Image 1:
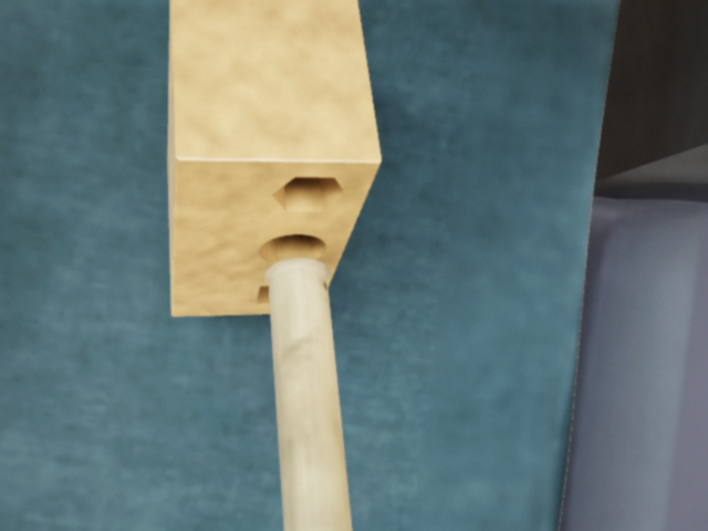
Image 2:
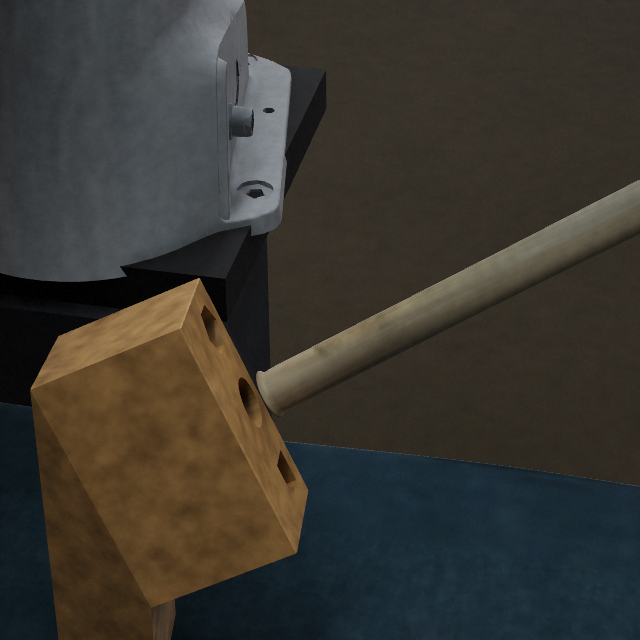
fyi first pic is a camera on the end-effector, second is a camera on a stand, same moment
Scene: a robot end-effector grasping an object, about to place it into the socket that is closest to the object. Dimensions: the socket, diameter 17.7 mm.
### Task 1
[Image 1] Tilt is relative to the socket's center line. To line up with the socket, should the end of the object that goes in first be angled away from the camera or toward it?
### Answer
toward
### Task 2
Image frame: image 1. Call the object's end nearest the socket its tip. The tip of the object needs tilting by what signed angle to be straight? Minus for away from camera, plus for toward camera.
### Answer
+6°
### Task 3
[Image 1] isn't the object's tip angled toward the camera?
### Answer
no
